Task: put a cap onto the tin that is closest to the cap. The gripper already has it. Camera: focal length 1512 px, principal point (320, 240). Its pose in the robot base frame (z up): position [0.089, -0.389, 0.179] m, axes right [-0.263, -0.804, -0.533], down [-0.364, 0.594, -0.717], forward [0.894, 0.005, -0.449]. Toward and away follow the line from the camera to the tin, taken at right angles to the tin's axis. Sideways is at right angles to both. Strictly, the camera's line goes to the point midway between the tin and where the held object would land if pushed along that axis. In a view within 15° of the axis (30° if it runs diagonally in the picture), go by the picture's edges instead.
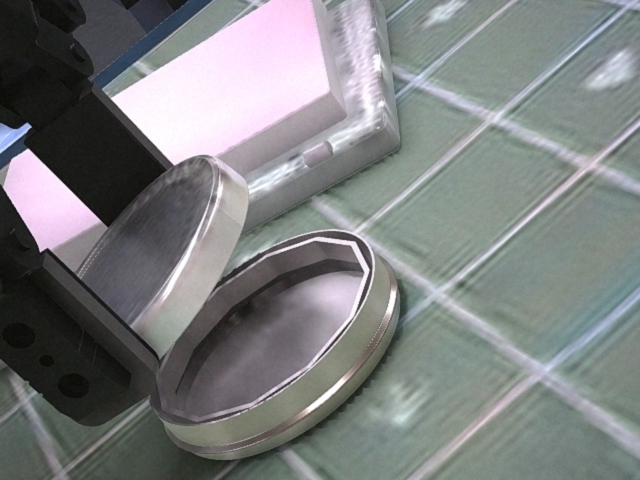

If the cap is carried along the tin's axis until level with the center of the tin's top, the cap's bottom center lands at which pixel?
(205, 353)

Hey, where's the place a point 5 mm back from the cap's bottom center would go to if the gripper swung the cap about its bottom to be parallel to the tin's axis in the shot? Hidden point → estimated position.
(141, 275)

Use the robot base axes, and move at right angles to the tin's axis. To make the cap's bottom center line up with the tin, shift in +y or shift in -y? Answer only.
-y

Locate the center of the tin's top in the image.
(258, 323)

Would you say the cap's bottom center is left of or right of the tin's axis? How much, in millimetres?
14.2 mm left

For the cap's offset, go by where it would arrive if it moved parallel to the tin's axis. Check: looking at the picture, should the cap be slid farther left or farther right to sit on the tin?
Farther right

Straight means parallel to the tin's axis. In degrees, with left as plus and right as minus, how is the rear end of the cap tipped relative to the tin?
+14°

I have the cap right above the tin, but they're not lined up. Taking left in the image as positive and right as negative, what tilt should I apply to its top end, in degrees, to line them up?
-14°

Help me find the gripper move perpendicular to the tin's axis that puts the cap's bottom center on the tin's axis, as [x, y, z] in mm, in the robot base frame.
[-3.7, -14.6, 0.0]

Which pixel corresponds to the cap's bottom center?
(153, 290)

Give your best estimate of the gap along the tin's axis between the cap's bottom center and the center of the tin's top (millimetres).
21.1

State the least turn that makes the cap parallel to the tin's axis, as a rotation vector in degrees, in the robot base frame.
[14, -4, 0]
